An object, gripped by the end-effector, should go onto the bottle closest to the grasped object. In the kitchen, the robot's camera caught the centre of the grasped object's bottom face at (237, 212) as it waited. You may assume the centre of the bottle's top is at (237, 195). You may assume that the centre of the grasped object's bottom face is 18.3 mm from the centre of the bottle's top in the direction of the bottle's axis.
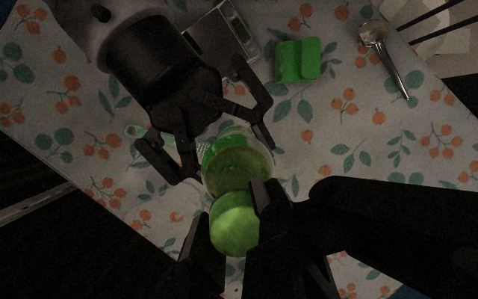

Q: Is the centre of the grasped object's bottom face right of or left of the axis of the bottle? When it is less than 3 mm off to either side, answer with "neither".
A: neither
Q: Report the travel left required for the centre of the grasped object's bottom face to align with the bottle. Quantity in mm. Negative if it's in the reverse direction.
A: +0.2
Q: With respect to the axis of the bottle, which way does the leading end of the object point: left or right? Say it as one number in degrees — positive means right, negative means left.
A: -7
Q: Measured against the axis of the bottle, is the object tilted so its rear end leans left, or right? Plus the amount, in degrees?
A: right, 7°
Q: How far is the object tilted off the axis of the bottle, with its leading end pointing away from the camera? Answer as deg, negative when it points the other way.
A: -10
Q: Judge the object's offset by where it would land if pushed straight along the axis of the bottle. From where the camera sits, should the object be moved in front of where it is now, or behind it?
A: in front
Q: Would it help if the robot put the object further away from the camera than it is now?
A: No
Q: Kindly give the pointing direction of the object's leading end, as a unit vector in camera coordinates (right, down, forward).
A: [-0.12, -0.34, 0.93]
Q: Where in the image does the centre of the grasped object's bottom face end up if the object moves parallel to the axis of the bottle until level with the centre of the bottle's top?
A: (237, 199)
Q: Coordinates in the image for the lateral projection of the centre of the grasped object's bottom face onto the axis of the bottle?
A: (237, 208)
